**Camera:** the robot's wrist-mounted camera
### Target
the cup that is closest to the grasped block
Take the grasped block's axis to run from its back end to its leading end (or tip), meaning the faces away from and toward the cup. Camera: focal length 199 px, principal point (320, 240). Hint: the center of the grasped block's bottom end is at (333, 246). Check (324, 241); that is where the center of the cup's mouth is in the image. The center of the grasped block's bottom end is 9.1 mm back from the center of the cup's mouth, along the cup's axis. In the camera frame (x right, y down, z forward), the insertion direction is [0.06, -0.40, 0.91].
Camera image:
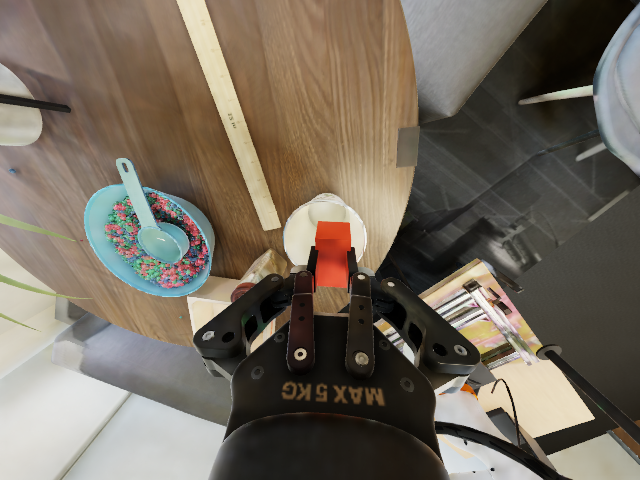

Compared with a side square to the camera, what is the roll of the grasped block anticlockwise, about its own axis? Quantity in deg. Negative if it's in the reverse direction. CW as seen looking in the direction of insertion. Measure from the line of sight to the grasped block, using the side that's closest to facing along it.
1
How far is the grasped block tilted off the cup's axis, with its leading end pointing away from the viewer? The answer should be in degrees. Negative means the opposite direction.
-11
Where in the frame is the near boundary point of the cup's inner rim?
(325, 201)
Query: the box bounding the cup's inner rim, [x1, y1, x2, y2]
[285, 202, 364, 274]
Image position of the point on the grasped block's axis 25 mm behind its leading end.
(332, 262)
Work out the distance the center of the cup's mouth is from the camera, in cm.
20.8 cm
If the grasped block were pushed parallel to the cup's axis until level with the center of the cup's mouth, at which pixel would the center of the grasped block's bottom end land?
(333, 242)
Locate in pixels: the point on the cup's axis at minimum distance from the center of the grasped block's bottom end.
(323, 245)
